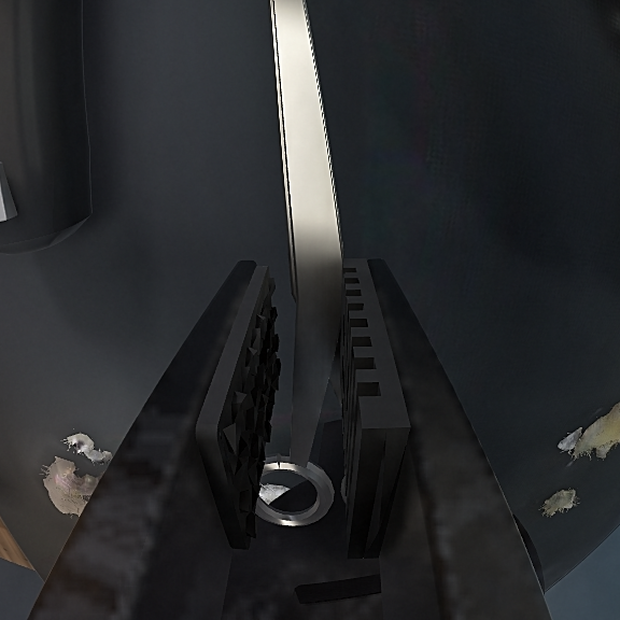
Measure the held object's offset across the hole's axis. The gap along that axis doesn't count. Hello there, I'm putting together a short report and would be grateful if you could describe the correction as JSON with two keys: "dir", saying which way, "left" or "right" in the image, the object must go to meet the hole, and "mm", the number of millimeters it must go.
{"dir": "right", "mm": 12.7}
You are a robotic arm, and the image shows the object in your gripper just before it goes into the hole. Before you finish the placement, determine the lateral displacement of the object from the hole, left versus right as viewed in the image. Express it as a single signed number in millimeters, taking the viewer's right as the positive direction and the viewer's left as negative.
-12.7 mm
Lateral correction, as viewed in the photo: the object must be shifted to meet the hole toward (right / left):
Right
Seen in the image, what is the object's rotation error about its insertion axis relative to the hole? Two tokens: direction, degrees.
clockwise 6
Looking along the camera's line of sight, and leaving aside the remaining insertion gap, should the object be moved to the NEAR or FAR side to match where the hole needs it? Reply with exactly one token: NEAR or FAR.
NEAR
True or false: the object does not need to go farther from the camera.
True
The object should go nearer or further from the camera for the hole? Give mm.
Nearer, 14.8 mm.
